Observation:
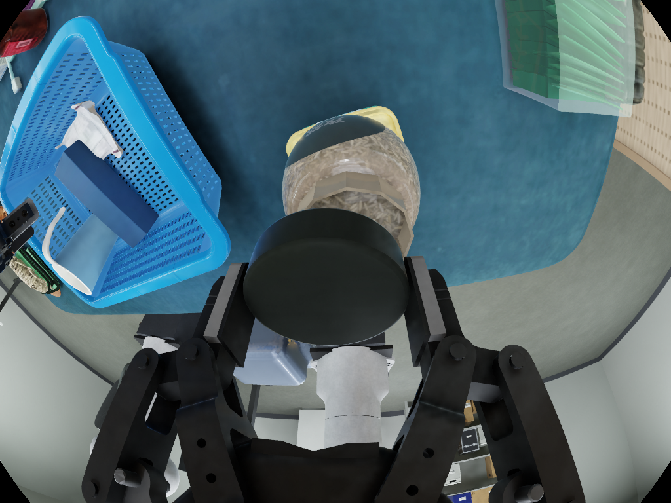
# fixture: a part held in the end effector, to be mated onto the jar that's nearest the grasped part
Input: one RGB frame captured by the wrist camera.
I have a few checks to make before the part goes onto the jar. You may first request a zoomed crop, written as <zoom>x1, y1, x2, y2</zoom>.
<zoom>190, 90, 470, 370</zoom>
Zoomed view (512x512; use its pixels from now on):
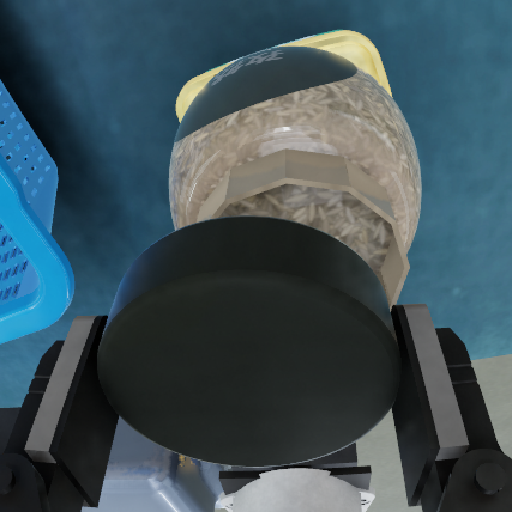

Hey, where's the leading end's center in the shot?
[251, 328]

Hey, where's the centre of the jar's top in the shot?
[299, 276]

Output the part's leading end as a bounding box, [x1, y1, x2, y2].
[116, 213, 387, 406]

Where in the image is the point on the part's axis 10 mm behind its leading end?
[249, 361]

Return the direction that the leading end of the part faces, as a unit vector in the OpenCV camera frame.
[0.01, -0.67, 0.75]

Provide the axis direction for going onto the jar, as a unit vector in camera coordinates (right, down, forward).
[0.03, -0.66, 0.75]

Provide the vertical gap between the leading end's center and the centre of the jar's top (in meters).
0.0169 m

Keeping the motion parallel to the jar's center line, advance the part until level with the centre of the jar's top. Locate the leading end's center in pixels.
[254, 281]

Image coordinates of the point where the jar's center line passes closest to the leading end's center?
[301, 323]

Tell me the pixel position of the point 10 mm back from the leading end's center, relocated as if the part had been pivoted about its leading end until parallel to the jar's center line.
[249, 360]

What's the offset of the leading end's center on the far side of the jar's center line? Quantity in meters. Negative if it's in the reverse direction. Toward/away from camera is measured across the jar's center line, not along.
0.0017

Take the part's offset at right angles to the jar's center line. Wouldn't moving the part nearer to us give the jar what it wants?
Yes

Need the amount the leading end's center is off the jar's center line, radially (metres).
0.0115 m
